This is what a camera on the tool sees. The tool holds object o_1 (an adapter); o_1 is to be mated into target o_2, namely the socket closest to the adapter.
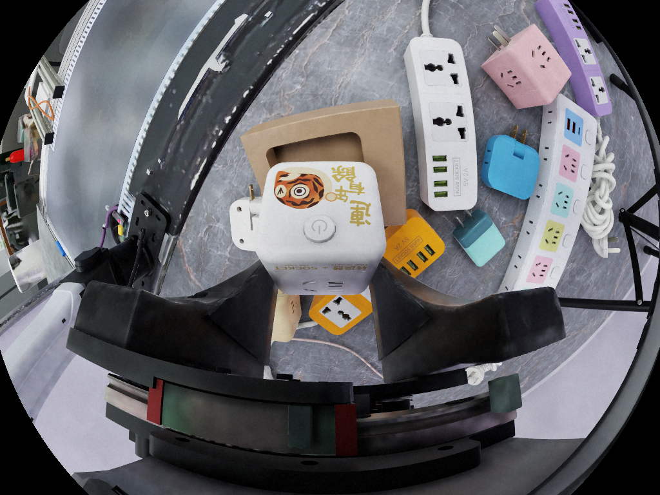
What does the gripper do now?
Tilt the adapter's rear end 9° left and 18° toward the camera, pivoting on its leading end. Twist it 13° counterclockwise, as seen from its rear end. Move the adapter 2.6 mm left. Then guide it straight in.
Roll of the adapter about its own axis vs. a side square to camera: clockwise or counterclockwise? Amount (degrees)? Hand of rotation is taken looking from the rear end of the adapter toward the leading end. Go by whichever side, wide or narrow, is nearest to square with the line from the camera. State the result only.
Counterclockwise, 2°
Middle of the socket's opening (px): x=320, y=182
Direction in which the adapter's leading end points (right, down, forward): [-0.01, -0.89, 0.45]
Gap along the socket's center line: 15.0 mm
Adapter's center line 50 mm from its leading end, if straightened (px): x=310, y=248
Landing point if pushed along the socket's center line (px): x=324, y=181
